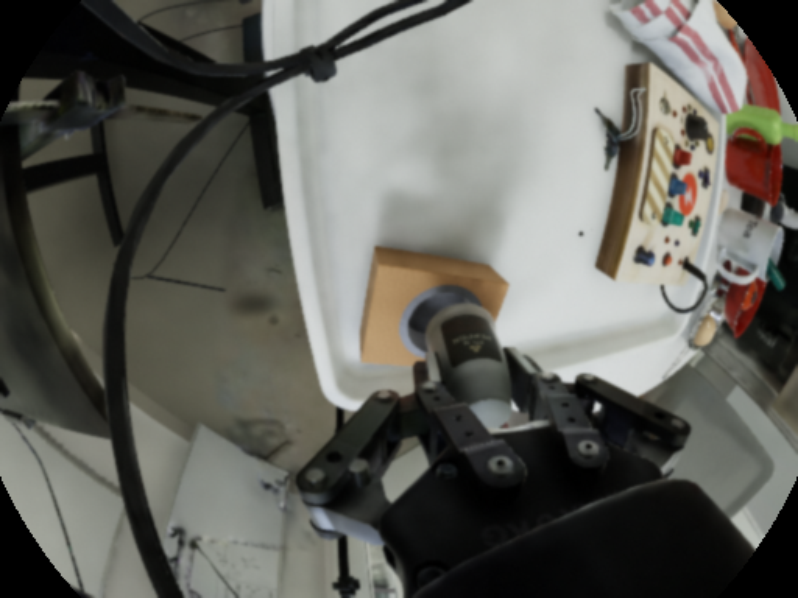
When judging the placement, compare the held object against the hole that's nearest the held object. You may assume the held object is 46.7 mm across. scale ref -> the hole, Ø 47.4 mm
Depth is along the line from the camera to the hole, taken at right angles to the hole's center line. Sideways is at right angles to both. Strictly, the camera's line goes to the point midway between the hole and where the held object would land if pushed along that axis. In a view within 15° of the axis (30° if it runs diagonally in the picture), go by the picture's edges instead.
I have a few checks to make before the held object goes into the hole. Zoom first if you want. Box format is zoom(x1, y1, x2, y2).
zoom(350, 260, 570, 480)
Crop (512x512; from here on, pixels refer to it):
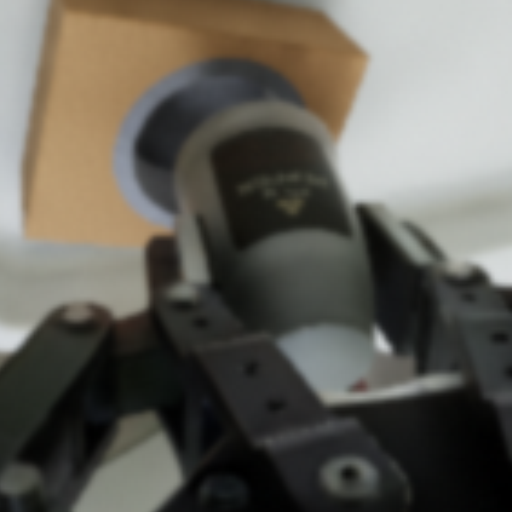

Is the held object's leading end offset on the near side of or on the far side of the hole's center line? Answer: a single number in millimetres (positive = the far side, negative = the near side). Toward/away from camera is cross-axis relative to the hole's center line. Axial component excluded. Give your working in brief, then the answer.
Leading end at (256, 171), hole at (214, 151)
Gap along the axis ≈ 8.1 mm
Pushed straight in, it lands at (247, 156)
Its miss has a component of 19.7 px to the far side
Scale that way ≈ 2.79 px/mm
Offset = 19.7 / 2.79 = 7.1 mm
Answer: +7.1

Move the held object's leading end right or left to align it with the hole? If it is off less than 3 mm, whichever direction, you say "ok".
left
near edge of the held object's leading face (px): (224, 107)
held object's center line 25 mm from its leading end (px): (272, 229)
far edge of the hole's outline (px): (244, 207)
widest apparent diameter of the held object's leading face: 165 px
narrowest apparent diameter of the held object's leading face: 132 px
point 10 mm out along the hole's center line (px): (224, 171)
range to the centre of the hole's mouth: 19.9 cm
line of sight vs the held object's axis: 37°
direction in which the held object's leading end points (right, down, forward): [0.00, -0.48, 0.88]
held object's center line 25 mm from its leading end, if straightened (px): (286, 226)
